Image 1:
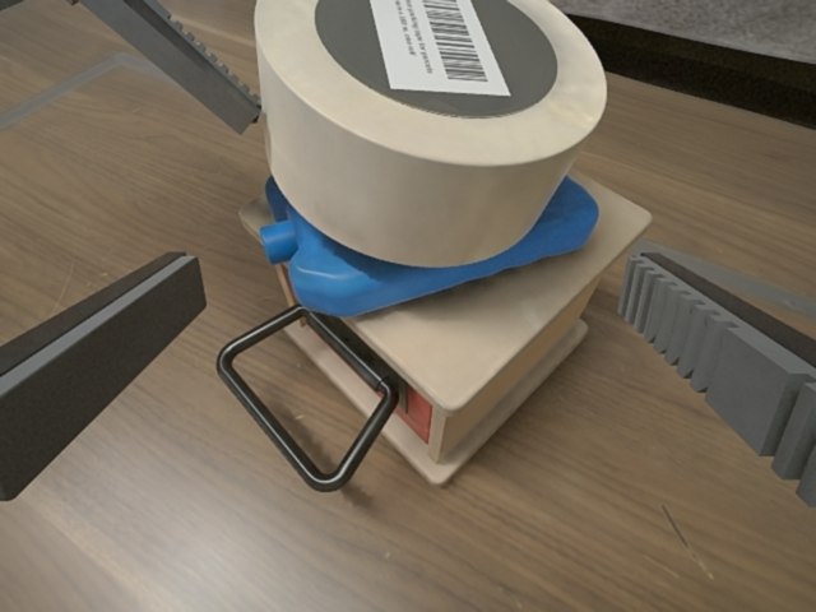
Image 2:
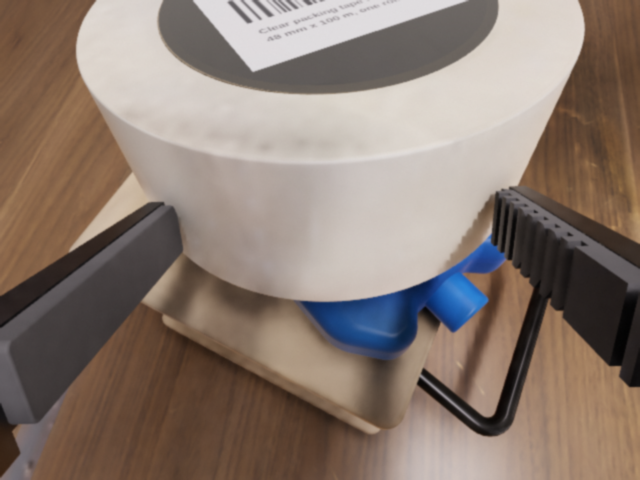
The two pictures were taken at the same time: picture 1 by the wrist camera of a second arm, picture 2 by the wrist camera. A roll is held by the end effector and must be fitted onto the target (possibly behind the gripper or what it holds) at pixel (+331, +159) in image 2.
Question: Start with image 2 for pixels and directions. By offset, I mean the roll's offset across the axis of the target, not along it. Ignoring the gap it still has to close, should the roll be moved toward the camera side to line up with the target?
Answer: No
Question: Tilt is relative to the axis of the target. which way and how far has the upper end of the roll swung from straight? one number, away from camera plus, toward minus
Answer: +11.0°
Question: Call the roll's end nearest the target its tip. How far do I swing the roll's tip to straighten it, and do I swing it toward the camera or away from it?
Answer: 11.0°, away from the camera
